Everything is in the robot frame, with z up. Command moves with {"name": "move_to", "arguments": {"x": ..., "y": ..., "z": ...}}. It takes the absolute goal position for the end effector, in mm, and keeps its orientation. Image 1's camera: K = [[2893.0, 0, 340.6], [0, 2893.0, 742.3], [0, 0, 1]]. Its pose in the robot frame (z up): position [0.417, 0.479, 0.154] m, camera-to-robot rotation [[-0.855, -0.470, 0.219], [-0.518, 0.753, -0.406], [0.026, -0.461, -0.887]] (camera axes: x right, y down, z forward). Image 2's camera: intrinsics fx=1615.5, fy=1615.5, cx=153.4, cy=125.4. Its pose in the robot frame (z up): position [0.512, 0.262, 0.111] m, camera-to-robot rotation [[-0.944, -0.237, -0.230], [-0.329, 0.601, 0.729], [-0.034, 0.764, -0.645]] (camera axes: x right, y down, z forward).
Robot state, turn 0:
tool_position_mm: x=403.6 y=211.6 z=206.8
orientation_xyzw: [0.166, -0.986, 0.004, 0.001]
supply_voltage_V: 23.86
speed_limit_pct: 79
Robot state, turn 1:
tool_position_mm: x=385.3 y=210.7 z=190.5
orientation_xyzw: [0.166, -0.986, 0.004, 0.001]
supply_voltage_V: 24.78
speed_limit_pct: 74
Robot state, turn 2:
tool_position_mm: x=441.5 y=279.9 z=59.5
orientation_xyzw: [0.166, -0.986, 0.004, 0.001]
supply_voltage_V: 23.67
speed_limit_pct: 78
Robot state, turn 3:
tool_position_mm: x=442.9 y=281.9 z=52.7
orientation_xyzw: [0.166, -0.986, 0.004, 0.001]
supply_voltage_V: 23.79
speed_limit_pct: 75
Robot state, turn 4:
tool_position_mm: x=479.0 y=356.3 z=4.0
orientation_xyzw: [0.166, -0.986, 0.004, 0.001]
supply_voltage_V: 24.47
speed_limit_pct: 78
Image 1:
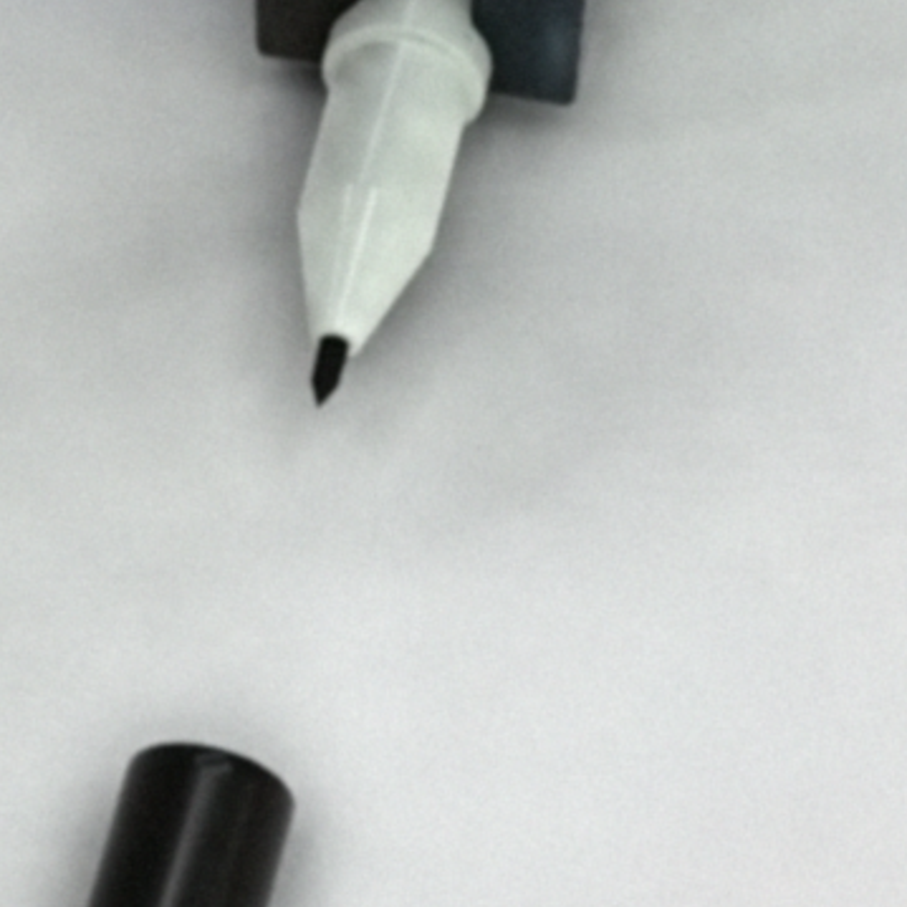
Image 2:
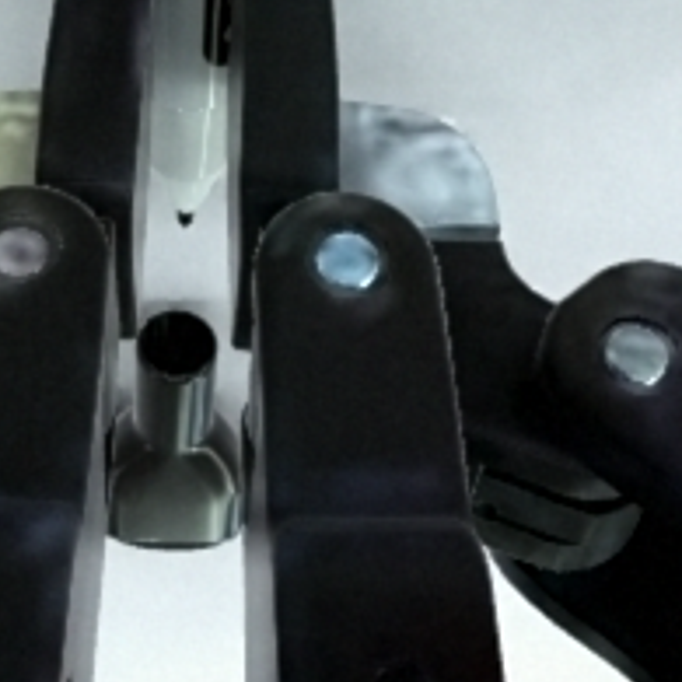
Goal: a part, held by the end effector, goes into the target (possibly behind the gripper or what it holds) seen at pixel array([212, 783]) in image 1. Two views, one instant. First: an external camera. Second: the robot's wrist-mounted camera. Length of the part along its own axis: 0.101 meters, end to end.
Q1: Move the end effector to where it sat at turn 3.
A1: {"name": "move_to", "arguments": {"x": 442.9, "y": 281.9, "z": 52.7}}
